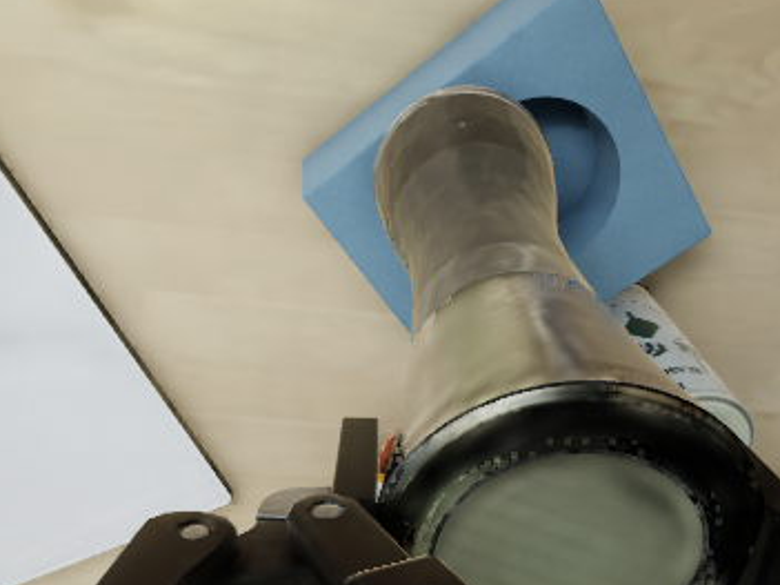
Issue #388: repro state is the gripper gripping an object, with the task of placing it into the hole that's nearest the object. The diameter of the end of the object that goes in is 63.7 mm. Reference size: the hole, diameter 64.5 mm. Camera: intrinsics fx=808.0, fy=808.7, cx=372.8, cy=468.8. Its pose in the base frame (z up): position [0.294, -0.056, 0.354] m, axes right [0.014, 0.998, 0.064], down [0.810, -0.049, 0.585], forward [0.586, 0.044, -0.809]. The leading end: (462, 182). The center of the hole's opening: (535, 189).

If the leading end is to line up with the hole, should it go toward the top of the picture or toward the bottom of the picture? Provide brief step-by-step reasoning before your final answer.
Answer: Leading end at (462, 182), hole at (535, 189)
Gap along the axis ≈ 15.7 mm
Pushed straight in, it lands at (455, 170)
Its miss has a component of 20.8 px toward the top of the picture
Scale that way ≈ 2.76 px/mm
Offset = 20.8 / 2.76 = 7.5 mm
Answer: down
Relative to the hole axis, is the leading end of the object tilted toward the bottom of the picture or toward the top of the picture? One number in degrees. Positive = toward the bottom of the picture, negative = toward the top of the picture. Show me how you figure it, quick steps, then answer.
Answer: Leading end at (462, 182)
50 mm back along its center line: (475, 236)
If it were straight, that would be at (487, 232)
The difference has a component of 3.8 px toward the bottom of the picture
At about 3.26 px/mm, that's 3.8 / 3.26 = 1.2 mm
Its back end leans asin(1.2 / 50) = 1° that way, so its leading end points toward the top of the picture
Answer: -1
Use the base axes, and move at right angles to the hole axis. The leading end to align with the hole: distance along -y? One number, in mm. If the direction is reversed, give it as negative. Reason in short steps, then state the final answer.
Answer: Move right ≈ 30.7 mm, along [0.01, 1.00, 0.00]
Move toward the bottom of the picture ≈ 7.5 mm, along [1.00, -0.01, 0.00]
y: 30.7 × 1.0 + 7.5 × -0.01 = 30.6 mm
Answer: -30.6
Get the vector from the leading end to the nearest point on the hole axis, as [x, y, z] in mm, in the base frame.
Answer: [8.0, 30.6, 0.0]
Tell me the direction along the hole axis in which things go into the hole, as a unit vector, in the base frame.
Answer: [0.00, 0.00, -1.00]
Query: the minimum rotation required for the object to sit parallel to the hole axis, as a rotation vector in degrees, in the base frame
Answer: [-4, -1, 0]
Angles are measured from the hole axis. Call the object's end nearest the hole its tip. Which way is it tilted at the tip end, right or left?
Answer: right
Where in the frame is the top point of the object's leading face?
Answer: (468, 84)
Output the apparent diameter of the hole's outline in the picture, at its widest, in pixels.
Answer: 182 px
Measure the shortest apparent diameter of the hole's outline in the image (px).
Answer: 160 px
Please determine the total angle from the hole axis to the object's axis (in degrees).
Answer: 4°
